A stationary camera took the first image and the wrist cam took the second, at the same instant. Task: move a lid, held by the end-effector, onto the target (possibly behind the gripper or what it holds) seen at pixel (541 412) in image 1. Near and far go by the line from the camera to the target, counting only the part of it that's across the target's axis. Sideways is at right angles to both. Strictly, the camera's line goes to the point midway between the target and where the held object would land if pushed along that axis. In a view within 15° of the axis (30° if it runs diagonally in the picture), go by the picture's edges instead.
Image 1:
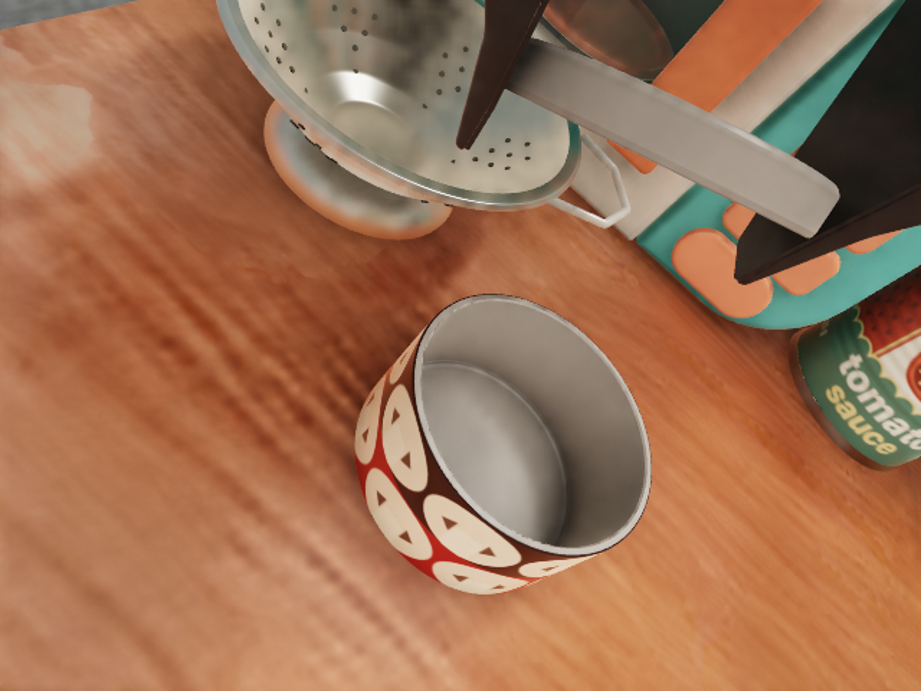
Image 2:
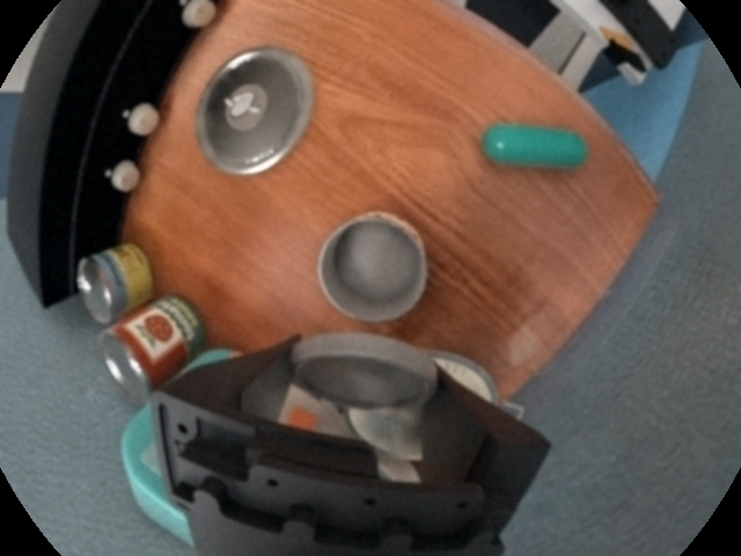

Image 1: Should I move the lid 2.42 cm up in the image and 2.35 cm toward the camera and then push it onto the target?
No. That move goes the wrong way. Tilt the lid's rear end 19 degrees down in the image and 22 degrees toward the camera, pivoting on its leading end. Shift the lid 2.42 cm down in the image and 2.35 cm toward the camera. Then slide it straight on.
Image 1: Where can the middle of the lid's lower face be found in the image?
(649, 159)
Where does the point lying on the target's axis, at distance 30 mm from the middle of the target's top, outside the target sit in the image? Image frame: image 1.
(634, 342)
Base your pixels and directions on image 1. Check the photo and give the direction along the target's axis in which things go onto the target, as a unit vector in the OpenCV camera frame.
[-0.49, 0.51, 0.71]
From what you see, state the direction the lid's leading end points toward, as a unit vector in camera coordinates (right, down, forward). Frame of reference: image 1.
[-0.41, 0.84, 0.35]
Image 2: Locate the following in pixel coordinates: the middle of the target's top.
(371, 272)
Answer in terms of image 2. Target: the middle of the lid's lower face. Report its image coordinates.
(363, 370)
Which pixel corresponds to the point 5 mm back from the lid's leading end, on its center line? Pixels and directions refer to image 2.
(362, 380)
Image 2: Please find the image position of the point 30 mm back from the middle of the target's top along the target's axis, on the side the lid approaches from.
(363, 290)
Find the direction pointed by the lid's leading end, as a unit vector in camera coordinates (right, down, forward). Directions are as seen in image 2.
[0.11, -0.72, 0.69]
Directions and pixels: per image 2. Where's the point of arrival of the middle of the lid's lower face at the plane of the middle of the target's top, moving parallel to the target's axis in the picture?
(375, 326)
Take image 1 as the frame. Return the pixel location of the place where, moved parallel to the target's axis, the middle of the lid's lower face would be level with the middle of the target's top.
(521, 290)
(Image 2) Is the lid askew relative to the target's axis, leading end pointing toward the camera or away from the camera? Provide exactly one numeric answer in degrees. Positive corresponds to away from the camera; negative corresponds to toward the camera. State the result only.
-27
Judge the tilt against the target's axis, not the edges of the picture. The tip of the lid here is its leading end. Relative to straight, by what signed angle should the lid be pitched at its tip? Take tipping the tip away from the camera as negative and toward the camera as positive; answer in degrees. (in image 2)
-27°
